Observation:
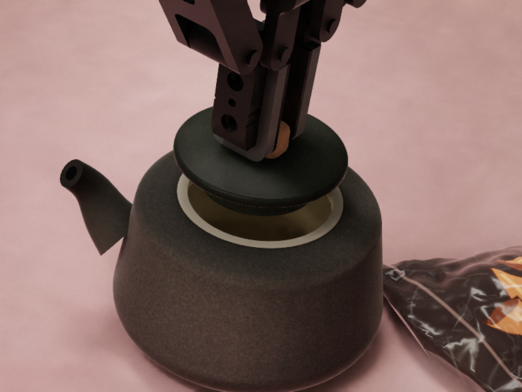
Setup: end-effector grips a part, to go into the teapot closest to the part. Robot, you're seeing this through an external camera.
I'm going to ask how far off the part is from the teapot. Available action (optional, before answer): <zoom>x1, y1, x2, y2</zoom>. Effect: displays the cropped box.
<zoom>100, 60, 400, 360</zoom>
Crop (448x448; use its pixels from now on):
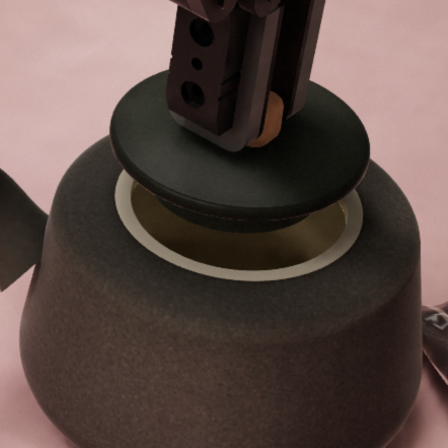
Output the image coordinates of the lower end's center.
[235, 179]
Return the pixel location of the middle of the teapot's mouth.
[239, 201]
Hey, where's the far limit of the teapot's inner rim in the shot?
[247, 139]
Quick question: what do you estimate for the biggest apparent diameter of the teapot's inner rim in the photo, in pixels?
217
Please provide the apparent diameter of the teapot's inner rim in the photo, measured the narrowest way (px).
129
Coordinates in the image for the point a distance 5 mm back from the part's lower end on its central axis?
[237, 161]
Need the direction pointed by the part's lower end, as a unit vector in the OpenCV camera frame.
[-0.10, 0.80, 0.59]
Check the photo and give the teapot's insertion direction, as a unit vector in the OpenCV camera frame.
[-0.10, 0.80, 0.59]
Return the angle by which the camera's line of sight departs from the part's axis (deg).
54
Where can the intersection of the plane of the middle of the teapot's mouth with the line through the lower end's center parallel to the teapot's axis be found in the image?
[233, 191]
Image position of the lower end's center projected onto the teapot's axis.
[241, 189]
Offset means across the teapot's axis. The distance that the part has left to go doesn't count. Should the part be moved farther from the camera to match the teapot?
No
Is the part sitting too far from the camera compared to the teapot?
Yes
